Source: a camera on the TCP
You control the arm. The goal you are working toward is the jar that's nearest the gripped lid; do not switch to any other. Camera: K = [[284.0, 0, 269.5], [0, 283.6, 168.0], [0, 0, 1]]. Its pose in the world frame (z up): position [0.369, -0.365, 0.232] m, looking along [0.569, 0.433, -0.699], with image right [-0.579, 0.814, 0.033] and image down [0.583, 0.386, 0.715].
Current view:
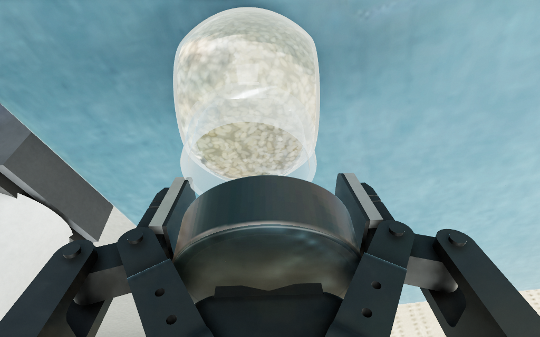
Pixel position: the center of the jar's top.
(249, 171)
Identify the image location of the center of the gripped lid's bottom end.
(267, 235)
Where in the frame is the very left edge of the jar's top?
(180, 171)
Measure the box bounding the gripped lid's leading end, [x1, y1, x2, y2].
[182, 174, 351, 276]
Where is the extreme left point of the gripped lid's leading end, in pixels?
(183, 235)
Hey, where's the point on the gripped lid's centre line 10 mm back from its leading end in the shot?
(267, 257)
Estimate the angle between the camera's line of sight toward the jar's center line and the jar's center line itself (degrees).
46.2
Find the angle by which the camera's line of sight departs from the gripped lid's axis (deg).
54.6
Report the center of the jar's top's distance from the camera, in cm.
12.8 cm
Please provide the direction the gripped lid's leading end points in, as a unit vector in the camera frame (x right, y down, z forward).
[-0.02, -0.66, 0.75]
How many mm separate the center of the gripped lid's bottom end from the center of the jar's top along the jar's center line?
29.4 mm
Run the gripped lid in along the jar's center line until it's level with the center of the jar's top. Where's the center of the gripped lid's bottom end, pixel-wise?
(265, 179)
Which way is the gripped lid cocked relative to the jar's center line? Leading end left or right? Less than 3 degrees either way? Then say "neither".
neither
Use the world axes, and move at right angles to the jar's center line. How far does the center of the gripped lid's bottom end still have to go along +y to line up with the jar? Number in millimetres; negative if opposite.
-9.3
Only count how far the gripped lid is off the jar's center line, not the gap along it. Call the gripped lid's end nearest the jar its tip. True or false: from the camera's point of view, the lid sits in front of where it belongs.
False
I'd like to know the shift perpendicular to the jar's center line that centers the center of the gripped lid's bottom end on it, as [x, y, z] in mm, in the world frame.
[-0.8, -9.3, 0.0]
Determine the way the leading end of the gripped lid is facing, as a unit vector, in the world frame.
[0.05, 0.05, -1.00]
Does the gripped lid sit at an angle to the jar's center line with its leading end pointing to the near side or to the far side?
far side
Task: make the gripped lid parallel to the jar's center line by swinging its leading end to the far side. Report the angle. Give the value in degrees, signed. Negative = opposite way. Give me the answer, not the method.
-4.2
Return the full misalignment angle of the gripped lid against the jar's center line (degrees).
4.3
